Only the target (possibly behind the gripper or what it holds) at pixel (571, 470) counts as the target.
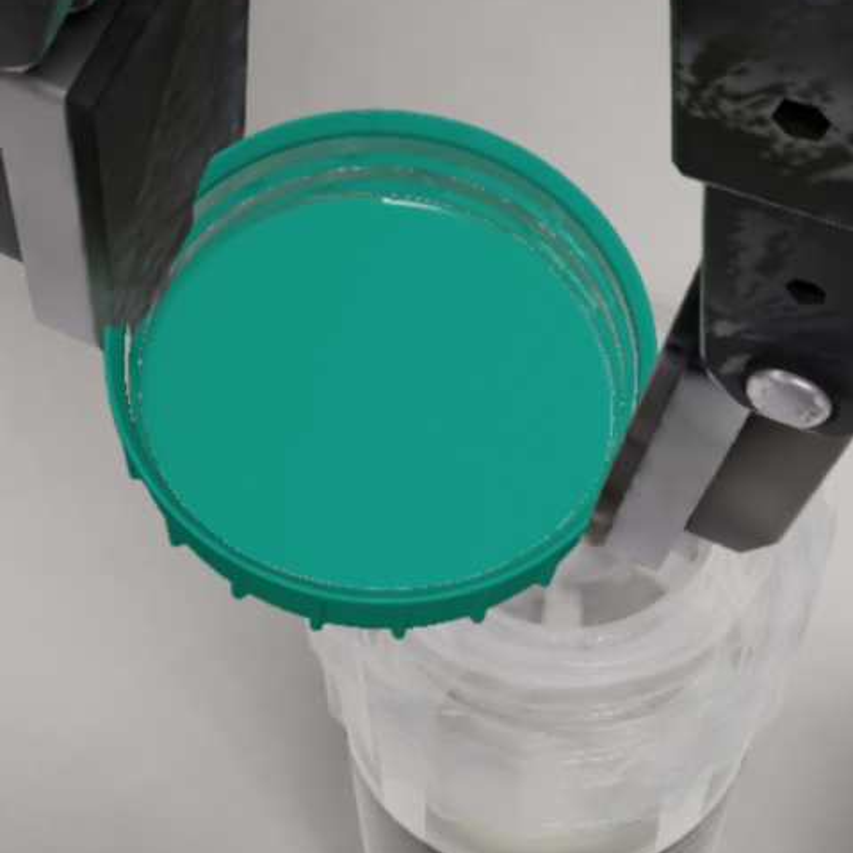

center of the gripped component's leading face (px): x=383, y=406
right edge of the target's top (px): x=789, y=472
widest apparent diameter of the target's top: 443 px
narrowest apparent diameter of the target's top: 378 px
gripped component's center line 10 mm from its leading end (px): x=391, y=355
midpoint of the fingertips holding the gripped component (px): x=401, y=352
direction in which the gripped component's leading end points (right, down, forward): [-0.31, 0.32, 0.90]
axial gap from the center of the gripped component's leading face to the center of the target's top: 8.9 mm
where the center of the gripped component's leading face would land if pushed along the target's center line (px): x=388, y=461

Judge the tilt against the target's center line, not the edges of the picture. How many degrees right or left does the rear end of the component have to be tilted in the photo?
6° left.

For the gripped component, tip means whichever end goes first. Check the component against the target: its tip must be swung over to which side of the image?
Right

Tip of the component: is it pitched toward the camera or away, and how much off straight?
Away, 8°
